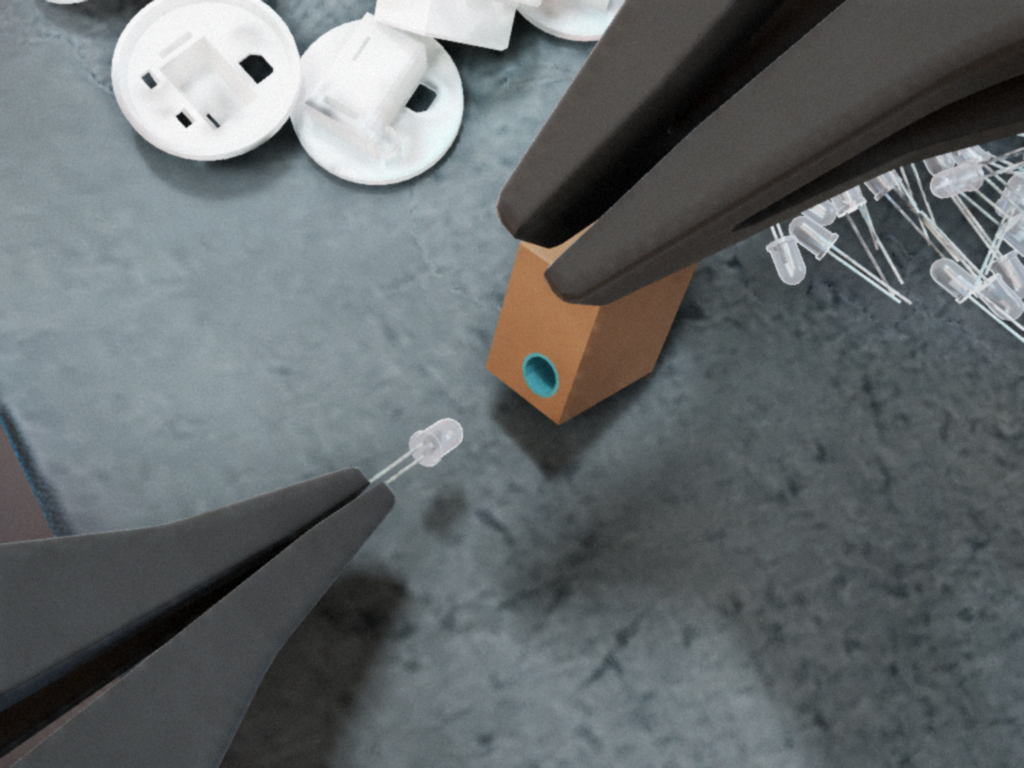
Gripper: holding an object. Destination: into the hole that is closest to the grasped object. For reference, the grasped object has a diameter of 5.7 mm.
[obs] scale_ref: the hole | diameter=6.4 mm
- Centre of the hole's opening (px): (540, 375)
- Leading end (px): (456, 428)
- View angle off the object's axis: 43°
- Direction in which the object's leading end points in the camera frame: [0.53, -0.35, 0.78]

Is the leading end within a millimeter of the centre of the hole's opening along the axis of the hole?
No
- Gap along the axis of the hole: 12.4 mm
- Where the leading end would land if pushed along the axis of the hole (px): (508, 400)
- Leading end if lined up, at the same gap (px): (487, 402)
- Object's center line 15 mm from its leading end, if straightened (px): (384, 465)

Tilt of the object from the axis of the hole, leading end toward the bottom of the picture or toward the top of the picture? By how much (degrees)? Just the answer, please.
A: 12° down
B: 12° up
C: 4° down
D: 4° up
D

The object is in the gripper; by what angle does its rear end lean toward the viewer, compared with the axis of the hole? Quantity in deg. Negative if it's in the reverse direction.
9

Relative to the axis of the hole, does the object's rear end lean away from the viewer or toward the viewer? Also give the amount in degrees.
Toward, 9°

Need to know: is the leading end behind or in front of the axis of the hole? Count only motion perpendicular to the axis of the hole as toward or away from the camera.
Behind

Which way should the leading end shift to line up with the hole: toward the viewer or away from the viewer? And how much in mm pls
Toward, 9.6 mm

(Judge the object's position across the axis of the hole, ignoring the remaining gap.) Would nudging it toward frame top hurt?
No
